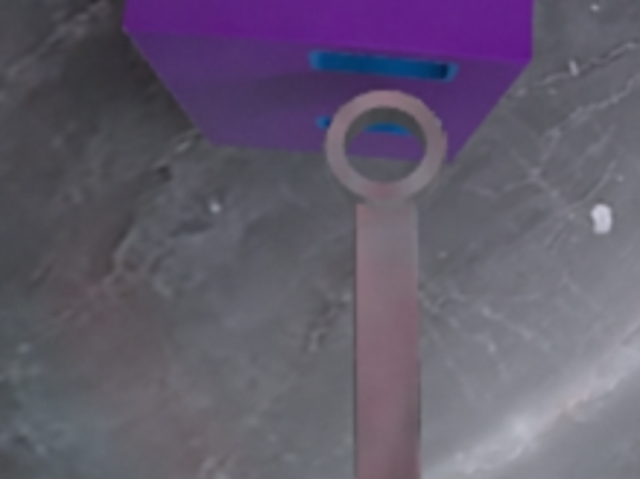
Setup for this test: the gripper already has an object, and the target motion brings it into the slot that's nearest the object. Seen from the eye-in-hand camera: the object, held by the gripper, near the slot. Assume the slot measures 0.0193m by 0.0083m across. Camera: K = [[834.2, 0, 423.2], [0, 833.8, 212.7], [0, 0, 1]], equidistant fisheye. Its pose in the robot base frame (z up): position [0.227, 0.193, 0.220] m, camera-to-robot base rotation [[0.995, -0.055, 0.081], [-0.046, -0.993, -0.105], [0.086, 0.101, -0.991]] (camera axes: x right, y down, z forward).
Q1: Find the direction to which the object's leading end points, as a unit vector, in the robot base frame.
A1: [0.05, 0.92, -0.40]
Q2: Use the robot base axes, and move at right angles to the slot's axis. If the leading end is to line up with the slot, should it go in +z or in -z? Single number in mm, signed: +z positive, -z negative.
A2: -3.1
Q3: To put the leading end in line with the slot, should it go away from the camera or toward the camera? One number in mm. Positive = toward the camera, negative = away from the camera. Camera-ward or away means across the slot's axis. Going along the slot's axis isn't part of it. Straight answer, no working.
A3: -3.1
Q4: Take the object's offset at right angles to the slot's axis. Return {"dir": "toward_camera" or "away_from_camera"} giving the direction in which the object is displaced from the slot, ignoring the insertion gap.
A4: {"dir": "toward_camera"}
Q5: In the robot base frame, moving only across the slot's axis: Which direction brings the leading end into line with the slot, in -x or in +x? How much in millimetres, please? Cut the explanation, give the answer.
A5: -x, 0.6 mm
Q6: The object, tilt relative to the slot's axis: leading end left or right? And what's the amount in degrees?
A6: Left, 5 degrees
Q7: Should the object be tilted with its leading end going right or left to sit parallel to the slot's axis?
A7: Right
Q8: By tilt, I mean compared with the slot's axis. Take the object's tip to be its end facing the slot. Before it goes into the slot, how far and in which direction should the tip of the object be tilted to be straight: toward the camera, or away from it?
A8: 11° toward the camera
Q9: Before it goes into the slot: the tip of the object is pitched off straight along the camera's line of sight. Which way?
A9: Away from the lens
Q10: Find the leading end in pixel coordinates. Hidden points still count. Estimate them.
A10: (384, 96)
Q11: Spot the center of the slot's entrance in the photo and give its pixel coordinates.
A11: (383, 66)
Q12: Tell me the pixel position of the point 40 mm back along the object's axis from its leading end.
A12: (387, 382)
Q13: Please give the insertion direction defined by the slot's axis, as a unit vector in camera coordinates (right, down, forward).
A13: [0.07, -0.99, 0.12]
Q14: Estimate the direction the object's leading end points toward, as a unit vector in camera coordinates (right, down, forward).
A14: [-0.02, -0.95, 0.30]
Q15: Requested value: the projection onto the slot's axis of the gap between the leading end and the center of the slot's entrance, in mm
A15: 5.4 mm
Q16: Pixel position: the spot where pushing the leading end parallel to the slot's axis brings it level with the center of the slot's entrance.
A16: (387, 60)
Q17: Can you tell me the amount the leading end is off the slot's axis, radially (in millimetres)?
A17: 3.2 mm
